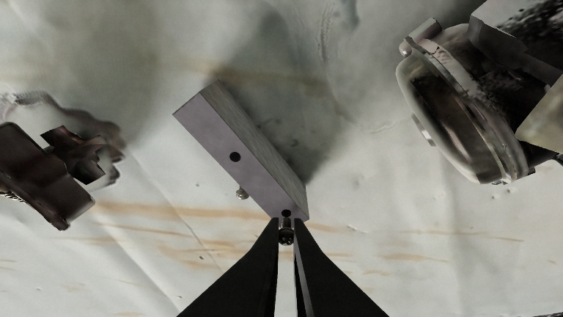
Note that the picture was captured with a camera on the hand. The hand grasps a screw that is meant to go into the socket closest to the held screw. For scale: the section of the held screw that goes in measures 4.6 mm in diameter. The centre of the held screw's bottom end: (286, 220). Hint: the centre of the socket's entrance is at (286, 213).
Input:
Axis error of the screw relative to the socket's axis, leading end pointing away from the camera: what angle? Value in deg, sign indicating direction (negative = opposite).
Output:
2.3
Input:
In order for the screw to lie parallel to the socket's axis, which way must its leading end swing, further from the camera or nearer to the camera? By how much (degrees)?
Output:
Nearer, 2.3 degrees
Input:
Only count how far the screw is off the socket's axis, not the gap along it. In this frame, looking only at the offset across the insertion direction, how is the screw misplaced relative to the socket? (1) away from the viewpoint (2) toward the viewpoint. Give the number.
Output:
1
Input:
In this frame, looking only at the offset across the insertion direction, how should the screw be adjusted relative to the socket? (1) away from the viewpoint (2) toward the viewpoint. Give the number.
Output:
2
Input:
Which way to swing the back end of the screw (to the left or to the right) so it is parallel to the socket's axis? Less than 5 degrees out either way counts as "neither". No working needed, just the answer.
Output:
neither
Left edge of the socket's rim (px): (281, 213)
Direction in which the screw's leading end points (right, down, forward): [0.03, -0.43, 0.90]
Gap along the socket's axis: 3.4 mm
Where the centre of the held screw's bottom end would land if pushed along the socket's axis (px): (286, 215)
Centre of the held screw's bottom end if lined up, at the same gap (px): (286, 217)
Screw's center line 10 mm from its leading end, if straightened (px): (286, 234)
